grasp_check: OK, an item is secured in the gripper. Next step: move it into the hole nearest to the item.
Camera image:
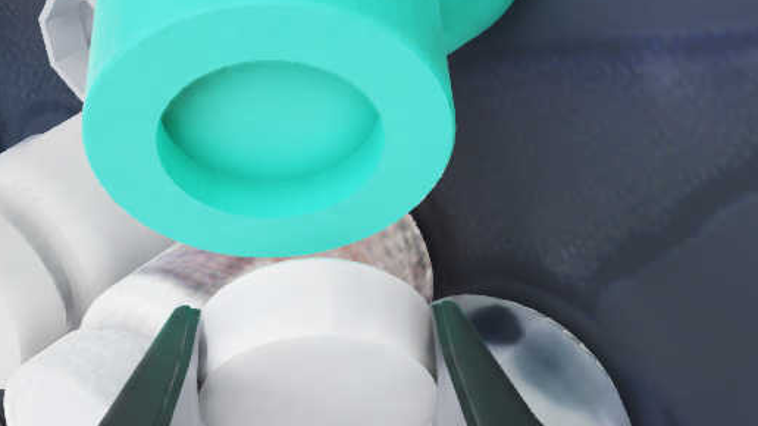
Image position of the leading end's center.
[315, 323]
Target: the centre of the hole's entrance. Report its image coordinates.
[271, 144]
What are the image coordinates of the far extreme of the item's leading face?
[316, 388]
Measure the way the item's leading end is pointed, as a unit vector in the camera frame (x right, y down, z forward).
[-0.05, -0.74, 0.67]
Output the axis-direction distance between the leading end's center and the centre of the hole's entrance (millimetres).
29.9 mm
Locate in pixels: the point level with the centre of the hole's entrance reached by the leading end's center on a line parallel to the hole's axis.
[307, 134]
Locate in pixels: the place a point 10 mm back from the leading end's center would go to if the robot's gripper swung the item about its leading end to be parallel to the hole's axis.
[319, 398]
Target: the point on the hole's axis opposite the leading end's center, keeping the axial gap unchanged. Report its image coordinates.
[274, 333]
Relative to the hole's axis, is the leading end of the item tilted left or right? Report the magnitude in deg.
right, 1°
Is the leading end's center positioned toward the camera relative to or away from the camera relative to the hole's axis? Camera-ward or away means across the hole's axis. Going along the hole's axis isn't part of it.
toward
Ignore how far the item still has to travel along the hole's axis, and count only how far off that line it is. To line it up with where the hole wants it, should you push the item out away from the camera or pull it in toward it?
Push out
